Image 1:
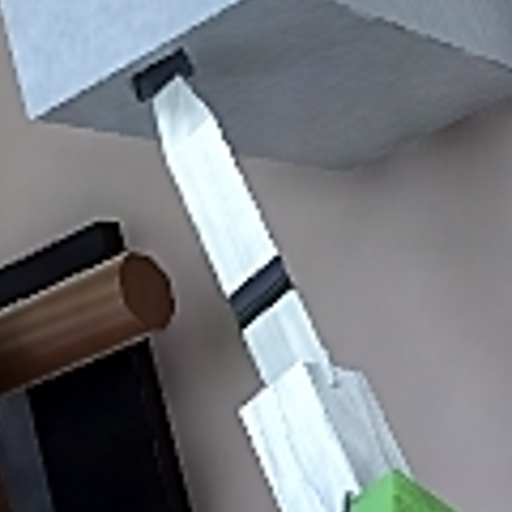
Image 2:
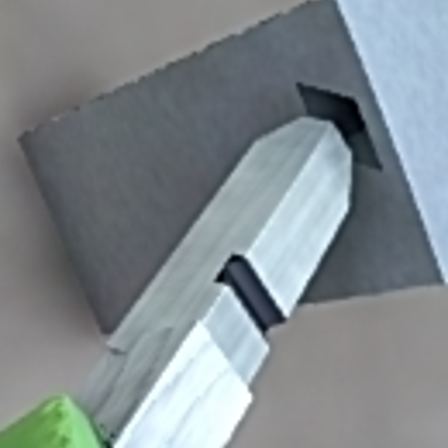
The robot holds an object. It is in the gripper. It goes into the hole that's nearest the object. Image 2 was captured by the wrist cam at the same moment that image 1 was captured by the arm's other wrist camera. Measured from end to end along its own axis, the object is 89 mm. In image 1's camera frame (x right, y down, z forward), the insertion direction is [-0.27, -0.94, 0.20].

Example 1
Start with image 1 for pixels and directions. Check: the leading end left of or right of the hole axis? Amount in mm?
0.5 mm right
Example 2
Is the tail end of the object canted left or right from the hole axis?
Right
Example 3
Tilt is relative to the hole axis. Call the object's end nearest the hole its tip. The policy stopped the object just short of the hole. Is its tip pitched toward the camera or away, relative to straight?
Its tip is pitched away from the camera.
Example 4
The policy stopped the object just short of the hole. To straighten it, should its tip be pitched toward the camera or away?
Its tip should be pitched toward the camera.
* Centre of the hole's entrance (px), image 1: [160, 76]
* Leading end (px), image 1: [169, 95]
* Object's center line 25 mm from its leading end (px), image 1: [225, 219]
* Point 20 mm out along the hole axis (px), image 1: [193, 195]
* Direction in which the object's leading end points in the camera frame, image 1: [-0.39, -0.79, 0.47]
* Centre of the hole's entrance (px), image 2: [339, 125]
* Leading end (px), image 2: [327, 135]
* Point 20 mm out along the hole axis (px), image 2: [261, 165]
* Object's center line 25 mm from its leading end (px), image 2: [270, 224]
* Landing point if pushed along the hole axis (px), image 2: [339, 129]
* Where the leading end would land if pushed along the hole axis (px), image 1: [163, 75]
